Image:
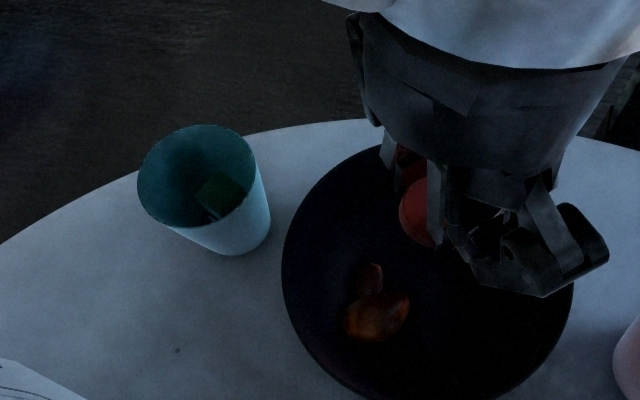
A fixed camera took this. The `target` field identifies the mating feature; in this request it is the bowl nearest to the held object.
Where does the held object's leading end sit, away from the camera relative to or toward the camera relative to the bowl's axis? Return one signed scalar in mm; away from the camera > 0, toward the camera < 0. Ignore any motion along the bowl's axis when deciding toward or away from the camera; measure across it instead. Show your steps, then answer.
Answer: Leading end at [432, 215], bowl at [419, 259]
Gap along the axis ≈ 30.7 mm
Pushed straight in, it lands at [431, 235]
Its miss has a component of 24.8 px away from the camera
Scale that way ≈ 1.58 px/mm
Offset = 24.8 / 1.58 = 15.7 mm
Answer: +15.7

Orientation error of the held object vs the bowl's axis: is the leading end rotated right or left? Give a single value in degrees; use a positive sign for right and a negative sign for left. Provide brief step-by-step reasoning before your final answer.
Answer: Leading end at [432, 215]
10 mm back along its center line: [437, 208]
If it were straight, that would be at [433, 208]
The difference has a component of 3.9 px right
At about 1.92 px/mm, that's 3.9 / 1.92 = 2.0 mm
Its top leans asin(2.0 / 10) = 12° that way, so its leading end points left
Answer: -12

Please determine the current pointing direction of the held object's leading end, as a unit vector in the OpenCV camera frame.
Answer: [-0.05, 0.44, 0.90]
